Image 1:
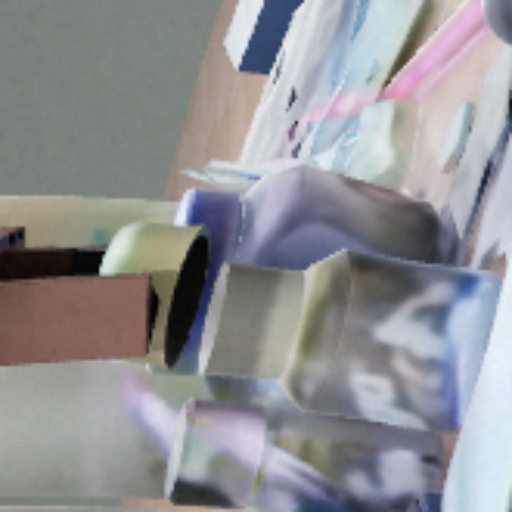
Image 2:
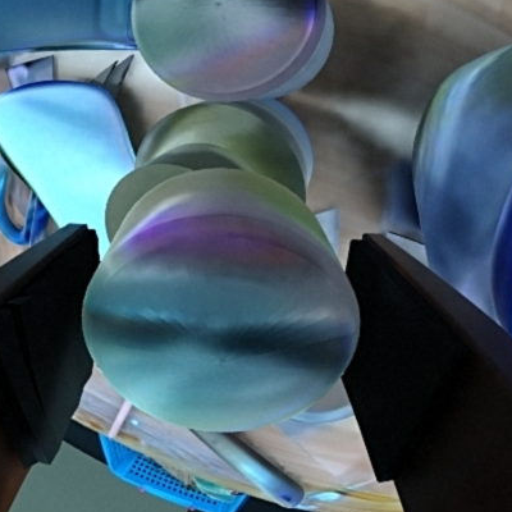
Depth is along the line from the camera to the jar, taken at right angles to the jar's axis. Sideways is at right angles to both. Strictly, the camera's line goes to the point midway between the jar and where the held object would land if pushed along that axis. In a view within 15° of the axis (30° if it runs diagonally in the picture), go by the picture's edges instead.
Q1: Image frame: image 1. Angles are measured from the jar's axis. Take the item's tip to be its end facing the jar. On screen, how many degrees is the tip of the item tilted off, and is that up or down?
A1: 1.5°, down

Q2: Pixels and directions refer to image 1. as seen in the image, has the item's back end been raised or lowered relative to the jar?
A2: it's been raised.

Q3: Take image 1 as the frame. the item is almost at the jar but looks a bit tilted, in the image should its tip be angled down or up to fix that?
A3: its tip should be angled up.

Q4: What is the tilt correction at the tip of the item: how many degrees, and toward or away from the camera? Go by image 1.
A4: 15.4° away from the camera

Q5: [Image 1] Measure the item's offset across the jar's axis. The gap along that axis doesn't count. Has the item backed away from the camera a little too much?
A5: Yes

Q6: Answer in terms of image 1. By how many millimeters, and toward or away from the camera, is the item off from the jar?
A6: 12.6 mm away from the camera.

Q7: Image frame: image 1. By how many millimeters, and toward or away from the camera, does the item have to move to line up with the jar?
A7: 12.6 mm toward the camera.

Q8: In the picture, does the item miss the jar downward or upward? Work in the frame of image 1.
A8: It misses upward in the picture.

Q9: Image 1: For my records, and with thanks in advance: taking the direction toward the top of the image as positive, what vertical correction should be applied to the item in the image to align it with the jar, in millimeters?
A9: -6.3 mm
